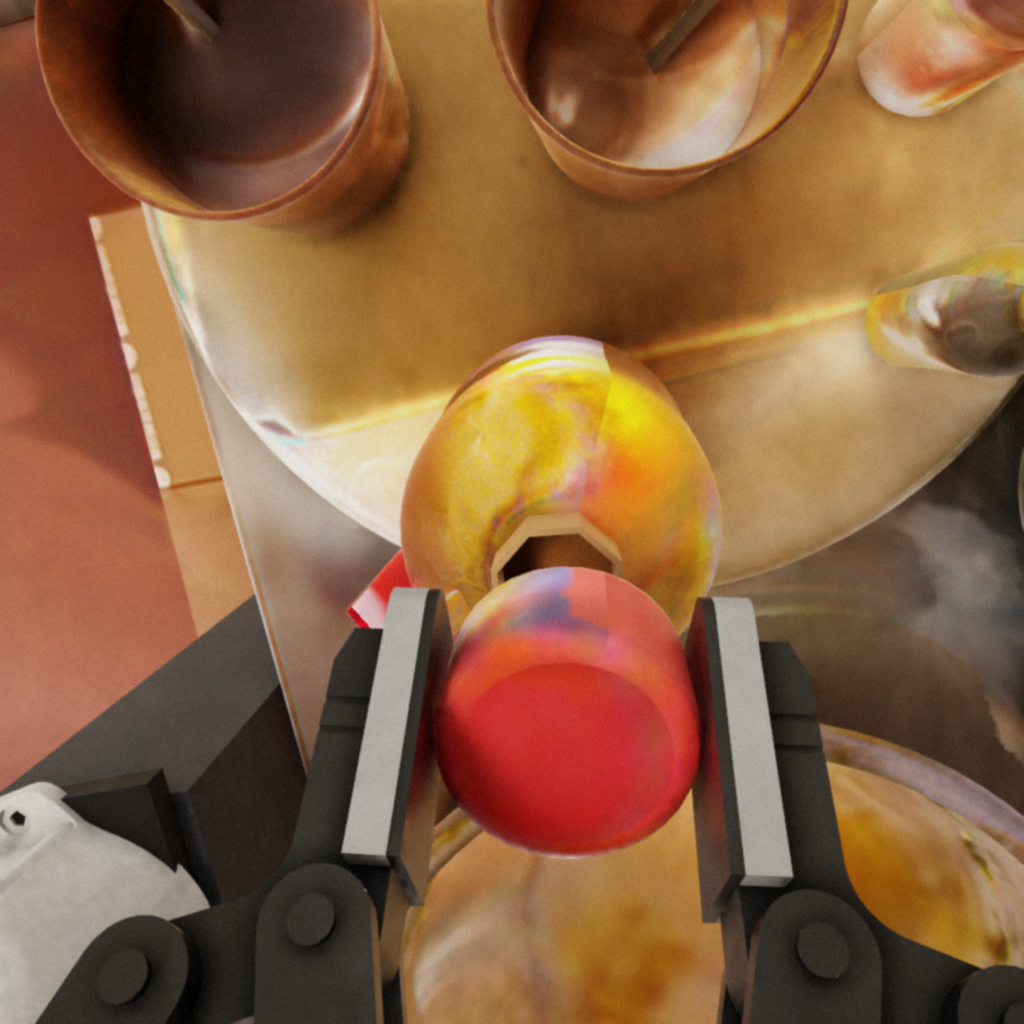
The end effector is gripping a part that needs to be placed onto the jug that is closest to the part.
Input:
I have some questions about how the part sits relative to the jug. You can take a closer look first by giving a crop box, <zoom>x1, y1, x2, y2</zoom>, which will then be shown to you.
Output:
<zoom>350, 380, 850, 880</zoom>
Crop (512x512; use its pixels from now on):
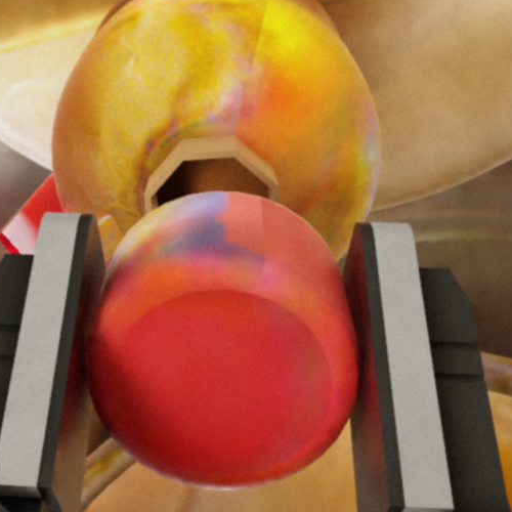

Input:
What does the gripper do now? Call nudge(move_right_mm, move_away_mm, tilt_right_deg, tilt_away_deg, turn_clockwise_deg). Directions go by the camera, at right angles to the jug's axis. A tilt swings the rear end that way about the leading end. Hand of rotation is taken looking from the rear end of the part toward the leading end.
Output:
nudge(-1.6, 2.4, 1, -9, 0)
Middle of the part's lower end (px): (222, 297)
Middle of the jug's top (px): (213, 218)
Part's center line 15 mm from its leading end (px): (221, 354)
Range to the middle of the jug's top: 18.0 cm
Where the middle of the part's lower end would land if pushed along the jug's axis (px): (220, 207)
